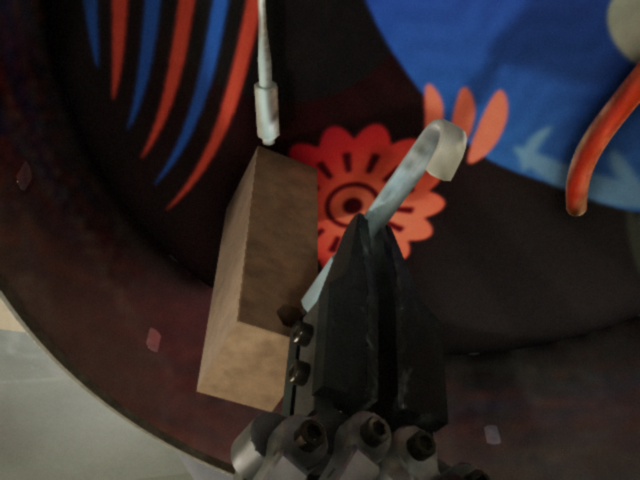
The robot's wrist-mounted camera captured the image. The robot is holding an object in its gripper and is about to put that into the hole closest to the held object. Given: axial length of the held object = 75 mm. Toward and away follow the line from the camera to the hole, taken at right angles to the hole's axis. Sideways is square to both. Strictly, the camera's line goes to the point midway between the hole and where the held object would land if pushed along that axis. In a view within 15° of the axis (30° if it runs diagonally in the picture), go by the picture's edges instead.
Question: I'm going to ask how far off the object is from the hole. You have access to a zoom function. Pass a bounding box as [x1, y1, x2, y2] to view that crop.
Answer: [250, 240, 370, 360]
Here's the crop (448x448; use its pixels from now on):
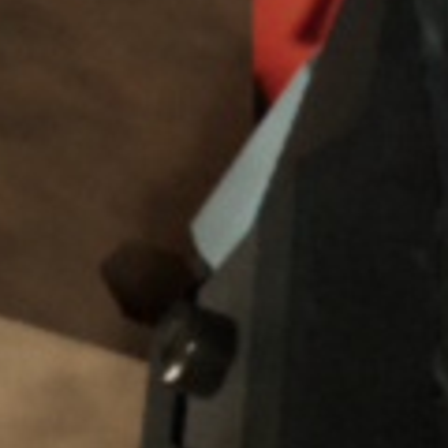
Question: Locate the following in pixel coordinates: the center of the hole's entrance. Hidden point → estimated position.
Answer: [154, 286]
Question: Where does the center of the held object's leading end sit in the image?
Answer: [215, 278]
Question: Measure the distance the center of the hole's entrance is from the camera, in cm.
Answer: 19.8 cm
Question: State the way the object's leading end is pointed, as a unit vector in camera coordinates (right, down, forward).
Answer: [-0.46, 0.68, 0.57]
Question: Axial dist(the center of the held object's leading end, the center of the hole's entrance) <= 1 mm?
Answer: yes
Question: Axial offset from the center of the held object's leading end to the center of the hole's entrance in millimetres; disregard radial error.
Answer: 0 mm
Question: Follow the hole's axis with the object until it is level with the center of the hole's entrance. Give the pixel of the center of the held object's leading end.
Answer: [215, 279]
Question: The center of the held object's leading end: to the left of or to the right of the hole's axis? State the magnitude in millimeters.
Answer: right, 4 mm
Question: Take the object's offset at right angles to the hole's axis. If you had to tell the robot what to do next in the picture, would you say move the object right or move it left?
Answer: I'd say move it left.
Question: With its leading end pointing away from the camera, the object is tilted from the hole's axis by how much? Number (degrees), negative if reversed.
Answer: -1
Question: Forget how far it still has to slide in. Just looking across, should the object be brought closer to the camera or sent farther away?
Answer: closer
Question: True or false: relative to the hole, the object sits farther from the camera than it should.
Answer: True
